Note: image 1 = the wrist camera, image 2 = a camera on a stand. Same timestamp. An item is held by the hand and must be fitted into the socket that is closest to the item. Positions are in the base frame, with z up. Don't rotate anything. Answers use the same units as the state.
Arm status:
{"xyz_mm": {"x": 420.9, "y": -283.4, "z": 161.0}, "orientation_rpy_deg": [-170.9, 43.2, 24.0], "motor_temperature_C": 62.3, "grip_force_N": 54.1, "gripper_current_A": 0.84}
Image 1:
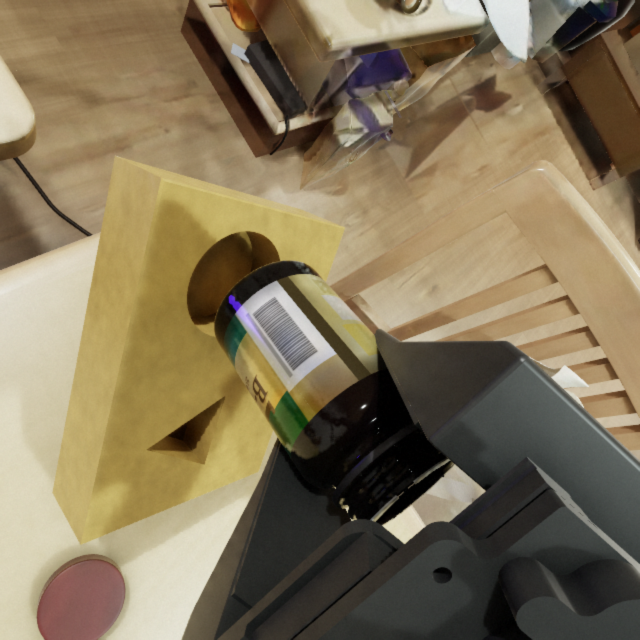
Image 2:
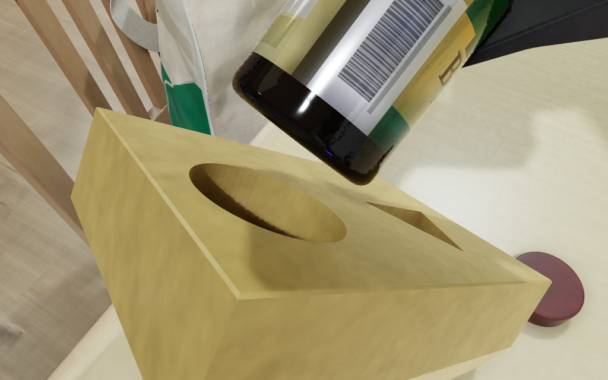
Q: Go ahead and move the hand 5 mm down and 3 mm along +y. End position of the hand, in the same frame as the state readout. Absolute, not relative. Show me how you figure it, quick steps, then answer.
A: Now at {"x": 420.9, "y": -283.4, "z": 161.0}
Move by {"x": 0.0, "y": 3.0, "z": -5.0}
x: 420.9 + 0.0 = 420.9
y: -283.4 + 3.0 = -280.4
z: 161.0 - 5.0 = 156.0
Answer: {"x": 420.9, "y": -280.4, "z": 156.0}
